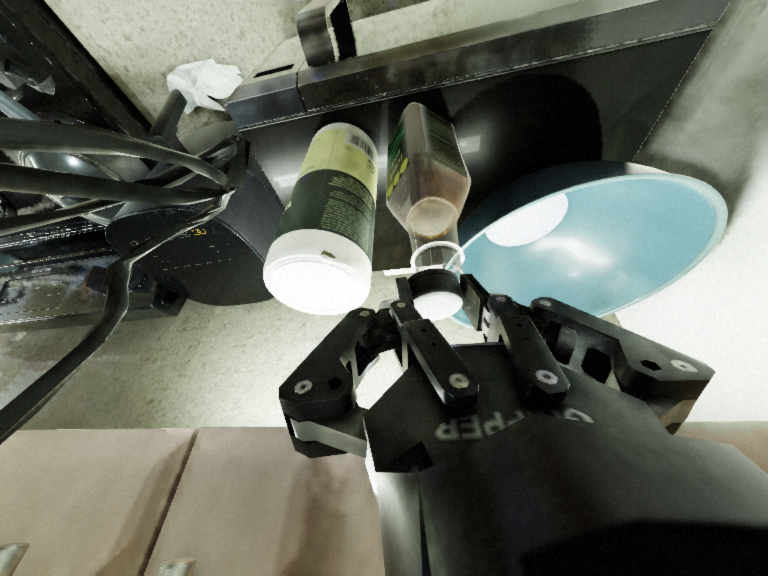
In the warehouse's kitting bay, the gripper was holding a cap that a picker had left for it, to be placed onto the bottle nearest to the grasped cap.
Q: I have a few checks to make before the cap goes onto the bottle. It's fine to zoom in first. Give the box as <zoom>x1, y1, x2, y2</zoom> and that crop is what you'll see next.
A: <zoom>380, 220, 500, 340</zoom>
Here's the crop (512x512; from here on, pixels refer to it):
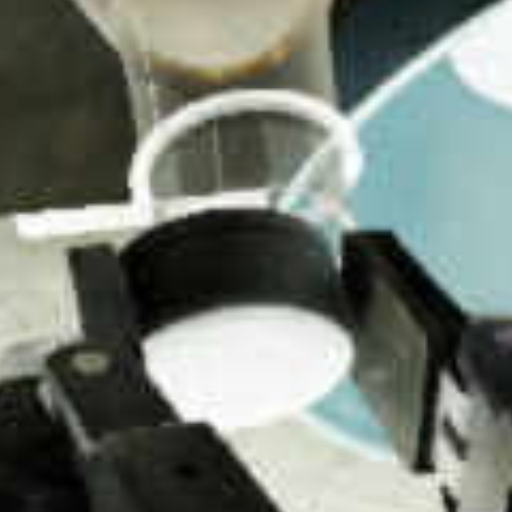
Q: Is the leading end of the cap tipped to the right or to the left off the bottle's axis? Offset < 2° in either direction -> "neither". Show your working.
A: Leading end at [215, 281]
10 mm back along its center line: [225, 330]
If it were straight, that would be at [221, 332]
The difference has a component of 4.8 px to the right
At about 6.41 px/mm, that's 4.8 / 6.41 = 0.7 mm
Its rear end leans asin(0.7 / 10) = 4° that way, so its leading end points to the left
=> left
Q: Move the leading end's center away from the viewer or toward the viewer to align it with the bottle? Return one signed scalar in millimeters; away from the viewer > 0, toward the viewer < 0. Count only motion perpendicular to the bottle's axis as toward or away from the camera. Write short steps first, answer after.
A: Leading end at [215, 281], bottle at [253, 250]
Gap along the axis ≈ 4.9 mm
Pushed straight on, it lands at [212, 257]
Its miss has a component of 1.9 px away from the viewer
Scale that way ≈ 3.61 px/mm
Offset = 1.9 / 3.61 = 0.5 mm
=> -0.5
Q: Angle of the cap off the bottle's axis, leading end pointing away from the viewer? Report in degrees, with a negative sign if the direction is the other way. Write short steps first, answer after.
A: If it were straight, the cap would be seen about 55° from end-on
It's seen about 53° from end-on
Its rear end leans 55 - 53 = 2° toward the viewer, so its leading end points away from the viewer
=> 2
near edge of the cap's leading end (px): [203, 205]
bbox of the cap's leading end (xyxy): [99, 203, 333, 347]
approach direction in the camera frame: [0.02, -0.81, 0.58]
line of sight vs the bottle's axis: 53°
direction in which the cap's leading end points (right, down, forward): [-0.05, -0.79, 0.61]
